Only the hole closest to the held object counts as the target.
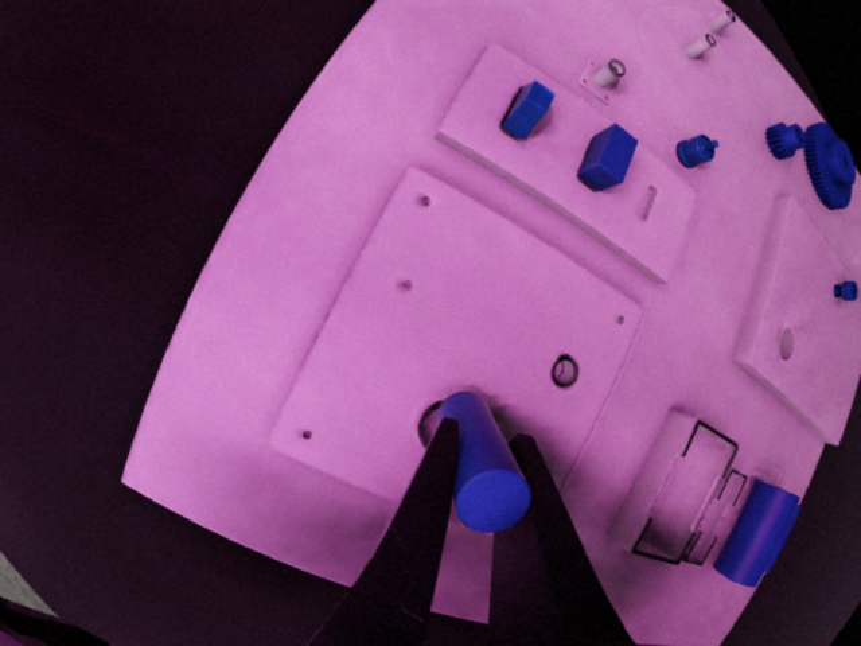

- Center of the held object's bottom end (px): (463,415)
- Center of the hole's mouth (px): (448,429)
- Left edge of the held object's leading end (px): (437,415)
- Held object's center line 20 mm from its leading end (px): (473,443)
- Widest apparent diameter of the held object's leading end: 52 px
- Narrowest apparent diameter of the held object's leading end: 47 px
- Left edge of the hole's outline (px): (424,430)
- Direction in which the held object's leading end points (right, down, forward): [-0.06, -0.18, 0.98]
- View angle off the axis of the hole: 22°
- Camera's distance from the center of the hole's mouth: 16.0 cm
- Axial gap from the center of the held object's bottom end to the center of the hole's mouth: 20 mm
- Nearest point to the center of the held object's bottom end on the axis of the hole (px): (463,446)
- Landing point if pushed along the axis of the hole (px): (447,401)
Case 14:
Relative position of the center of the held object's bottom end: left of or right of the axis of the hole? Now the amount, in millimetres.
0 mm
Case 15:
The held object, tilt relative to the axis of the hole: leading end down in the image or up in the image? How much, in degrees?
8° up
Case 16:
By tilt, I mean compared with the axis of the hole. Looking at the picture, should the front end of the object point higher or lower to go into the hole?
lower
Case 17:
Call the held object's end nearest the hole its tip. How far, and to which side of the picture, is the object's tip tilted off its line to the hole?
8° to the right
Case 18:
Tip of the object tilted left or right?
Right
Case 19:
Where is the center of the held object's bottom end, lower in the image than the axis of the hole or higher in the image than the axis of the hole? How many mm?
10 mm higher
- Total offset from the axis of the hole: 10 mm
